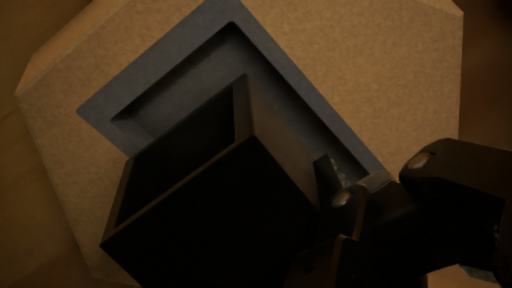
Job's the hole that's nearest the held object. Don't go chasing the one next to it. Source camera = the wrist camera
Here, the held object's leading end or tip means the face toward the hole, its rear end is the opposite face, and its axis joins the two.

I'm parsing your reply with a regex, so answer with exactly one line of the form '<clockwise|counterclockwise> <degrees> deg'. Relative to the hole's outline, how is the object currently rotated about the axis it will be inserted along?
clockwise 3 deg

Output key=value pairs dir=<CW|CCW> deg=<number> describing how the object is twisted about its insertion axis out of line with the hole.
dir=CW deg=3

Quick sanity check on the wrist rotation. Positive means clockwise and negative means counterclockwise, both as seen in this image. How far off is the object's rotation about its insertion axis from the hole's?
3°

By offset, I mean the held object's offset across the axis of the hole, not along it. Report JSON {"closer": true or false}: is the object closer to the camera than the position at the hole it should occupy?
{"closer": false}

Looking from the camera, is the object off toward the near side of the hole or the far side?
Far side

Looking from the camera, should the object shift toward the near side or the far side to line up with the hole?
Near side

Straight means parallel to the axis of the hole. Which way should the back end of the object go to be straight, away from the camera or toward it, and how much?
Away from the camera, 9 degrees.

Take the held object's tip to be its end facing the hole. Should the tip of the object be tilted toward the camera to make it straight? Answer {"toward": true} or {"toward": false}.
{"toward": true}
